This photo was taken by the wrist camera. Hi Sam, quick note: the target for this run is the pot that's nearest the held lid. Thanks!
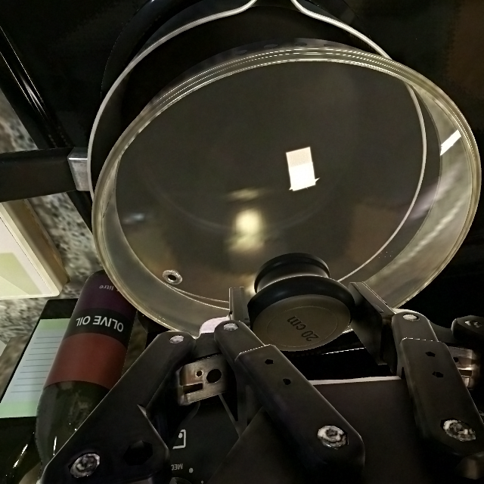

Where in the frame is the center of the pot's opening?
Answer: (258, 201)

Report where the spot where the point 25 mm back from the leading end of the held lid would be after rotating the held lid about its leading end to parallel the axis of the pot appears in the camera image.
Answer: (283, 243)

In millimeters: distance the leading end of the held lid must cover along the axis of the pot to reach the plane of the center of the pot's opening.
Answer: 9.6 mm

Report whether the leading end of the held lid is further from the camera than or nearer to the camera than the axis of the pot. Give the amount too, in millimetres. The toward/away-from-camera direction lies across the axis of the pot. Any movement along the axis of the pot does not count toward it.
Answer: 8.1 mm further

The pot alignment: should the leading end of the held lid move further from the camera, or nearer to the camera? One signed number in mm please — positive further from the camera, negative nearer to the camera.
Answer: -8.1

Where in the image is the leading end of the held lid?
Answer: (277, 217)

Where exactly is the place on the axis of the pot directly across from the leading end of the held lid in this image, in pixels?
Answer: (259, 210)

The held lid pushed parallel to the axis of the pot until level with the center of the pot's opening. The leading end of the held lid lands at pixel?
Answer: (275, 208)

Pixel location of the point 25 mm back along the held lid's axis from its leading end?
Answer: (283, 244)

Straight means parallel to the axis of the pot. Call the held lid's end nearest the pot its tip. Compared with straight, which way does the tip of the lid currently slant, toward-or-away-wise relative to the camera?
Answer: Toward the camera

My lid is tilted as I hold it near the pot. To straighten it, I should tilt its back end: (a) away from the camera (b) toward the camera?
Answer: b
